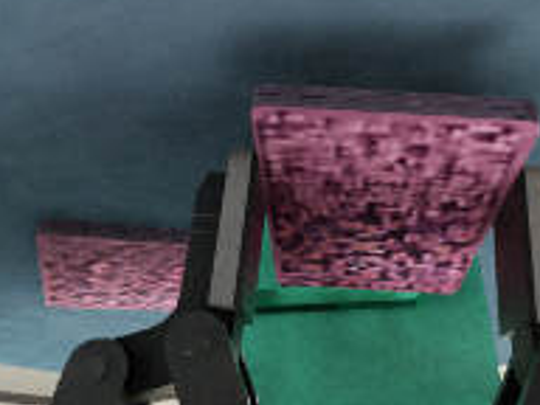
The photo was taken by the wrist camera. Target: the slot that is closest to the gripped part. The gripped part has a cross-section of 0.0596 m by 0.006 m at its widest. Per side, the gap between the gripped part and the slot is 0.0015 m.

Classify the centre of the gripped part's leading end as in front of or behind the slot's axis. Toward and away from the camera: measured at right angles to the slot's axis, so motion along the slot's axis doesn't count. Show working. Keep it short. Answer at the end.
Leading end at [366, 281], slot at [340, 297]
Gap along the axis ≈ 12.6 mm
Pushed straight in, it lands at [362, 292]
Its miss has a component of 11.8 px away from the viewer
Scale that way ≈ 2.76 px/mm
Offset = 11.8 / 2.76 = 4.3 mm
So: Behind
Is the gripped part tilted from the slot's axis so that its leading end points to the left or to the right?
Right
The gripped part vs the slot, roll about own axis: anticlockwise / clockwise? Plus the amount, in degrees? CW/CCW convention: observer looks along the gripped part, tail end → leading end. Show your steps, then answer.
Across its leading end, its midline runs from [279, 276] to [453, 286]
Matched to the slot, that would run from [278, 286] to [452, 276]
So it's rolled about 7° clockwise
So: Clockwise, 7°
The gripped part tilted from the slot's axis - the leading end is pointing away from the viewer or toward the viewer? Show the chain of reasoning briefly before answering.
If it were straight, the gripped part would be seen about 19° from end-on
It's seen about 24° from end-on
Its tail end leans 24 - 19 = 5° away from the viewer, so its leading end points toward the viewer
So: Toward
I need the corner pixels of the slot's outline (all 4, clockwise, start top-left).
[250, 289], [426, 281], [430, 306], [250, 315]
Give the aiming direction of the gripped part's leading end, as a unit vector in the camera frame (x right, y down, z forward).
[-0.04, 0.55, 0.84]
